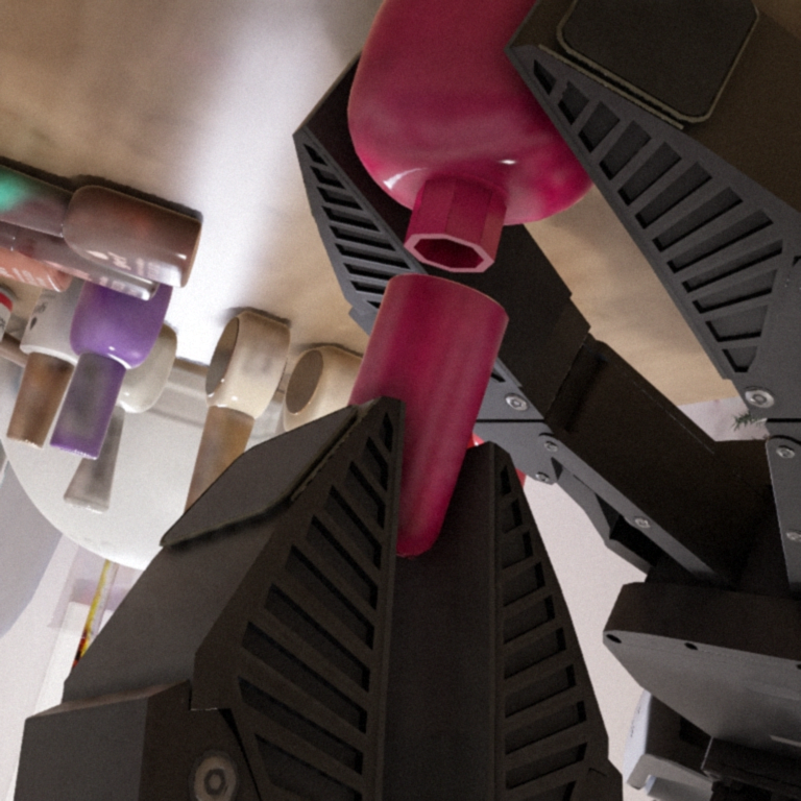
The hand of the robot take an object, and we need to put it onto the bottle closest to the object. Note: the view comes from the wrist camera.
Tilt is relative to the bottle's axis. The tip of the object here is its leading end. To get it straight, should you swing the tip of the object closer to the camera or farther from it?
farther
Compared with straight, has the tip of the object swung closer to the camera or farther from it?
closer
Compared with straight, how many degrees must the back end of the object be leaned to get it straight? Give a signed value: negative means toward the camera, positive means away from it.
-4°
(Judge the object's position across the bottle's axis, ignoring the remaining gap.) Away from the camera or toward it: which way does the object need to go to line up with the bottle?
away
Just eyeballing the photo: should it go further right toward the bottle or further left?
It should go further left.
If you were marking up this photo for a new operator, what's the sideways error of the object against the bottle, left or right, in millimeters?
Right, 2 mm
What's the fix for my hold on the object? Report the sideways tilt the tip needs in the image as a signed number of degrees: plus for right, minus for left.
-4°
